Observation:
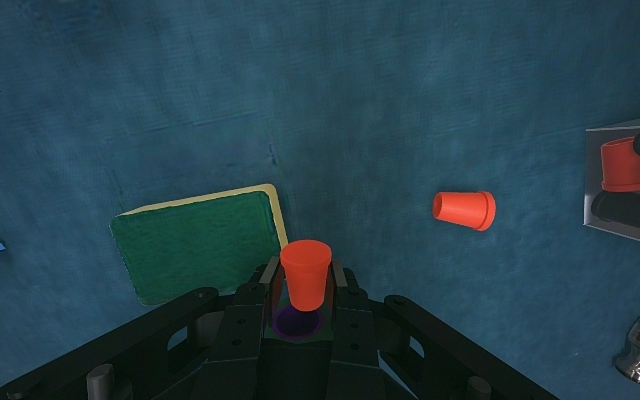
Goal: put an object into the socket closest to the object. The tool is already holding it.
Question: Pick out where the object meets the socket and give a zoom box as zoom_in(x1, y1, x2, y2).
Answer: zoom_in(230, 230, 400, 400)
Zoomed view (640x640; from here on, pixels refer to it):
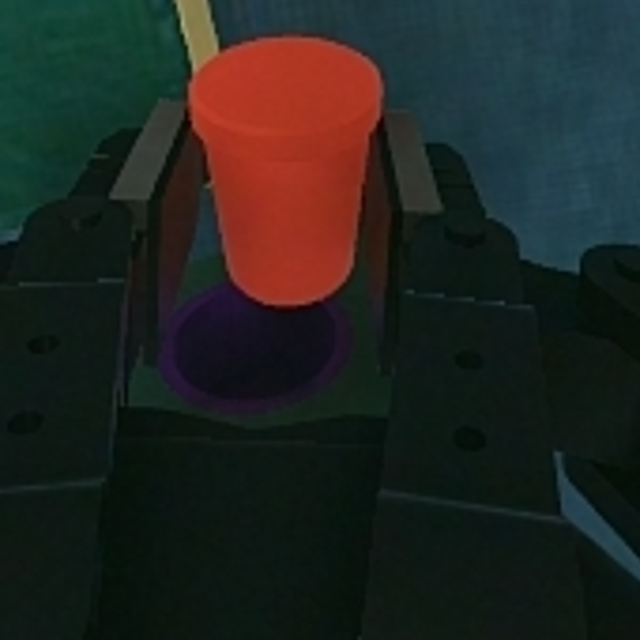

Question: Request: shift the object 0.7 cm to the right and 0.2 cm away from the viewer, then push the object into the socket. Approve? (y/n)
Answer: No. That move goes the wrong way. Swing the object's rear end 5° away from the viewer, pivoting on its leading end. Shift the object 0.7 cm to the left and 0.2 cm away from the viewer. Then slide it straight in.

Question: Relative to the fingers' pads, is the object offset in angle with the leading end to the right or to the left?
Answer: Right
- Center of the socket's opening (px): [255, 338]
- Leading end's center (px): [290, 263]
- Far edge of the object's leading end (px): [287, 222]
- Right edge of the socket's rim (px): [336, 329]
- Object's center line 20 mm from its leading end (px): [287, 157]
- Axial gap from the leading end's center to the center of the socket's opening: 1.5 cm
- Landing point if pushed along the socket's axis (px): [294, 343]
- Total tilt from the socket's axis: 5°
